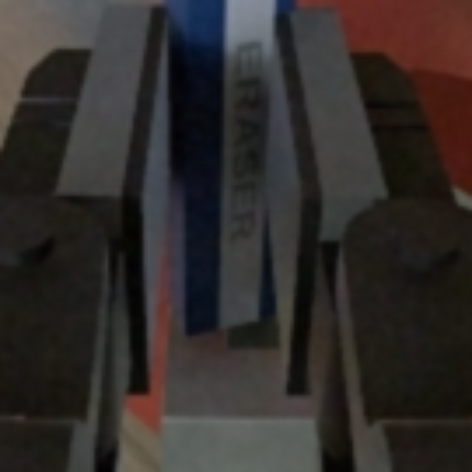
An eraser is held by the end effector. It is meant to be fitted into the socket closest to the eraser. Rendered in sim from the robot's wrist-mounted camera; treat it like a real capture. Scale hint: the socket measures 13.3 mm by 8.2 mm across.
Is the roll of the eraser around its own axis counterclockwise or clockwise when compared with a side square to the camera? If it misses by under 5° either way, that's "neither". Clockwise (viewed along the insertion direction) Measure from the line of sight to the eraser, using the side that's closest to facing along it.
Counterclockwise
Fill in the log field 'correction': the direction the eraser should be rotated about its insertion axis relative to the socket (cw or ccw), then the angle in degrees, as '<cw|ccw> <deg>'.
cw 22
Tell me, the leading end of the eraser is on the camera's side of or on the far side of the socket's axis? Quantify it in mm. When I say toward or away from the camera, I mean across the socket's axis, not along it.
0 mm
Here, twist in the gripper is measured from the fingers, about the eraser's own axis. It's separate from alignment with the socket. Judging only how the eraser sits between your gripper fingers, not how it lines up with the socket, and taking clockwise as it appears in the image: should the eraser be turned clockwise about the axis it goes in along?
Yes
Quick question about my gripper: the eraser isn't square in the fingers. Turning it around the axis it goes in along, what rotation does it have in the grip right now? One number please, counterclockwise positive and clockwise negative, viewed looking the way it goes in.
21°
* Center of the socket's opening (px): [276, 327]
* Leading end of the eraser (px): [221, 309]
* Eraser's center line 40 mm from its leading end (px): [228, 34]
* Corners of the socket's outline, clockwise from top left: [225, 305], [325, 306], [330, 348], [225, 348]
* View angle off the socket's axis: 47°
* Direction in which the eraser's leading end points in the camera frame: [-0.01, 0.89, 0.45]
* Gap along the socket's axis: 3 mm
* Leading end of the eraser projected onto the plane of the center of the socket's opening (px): [221, 324]
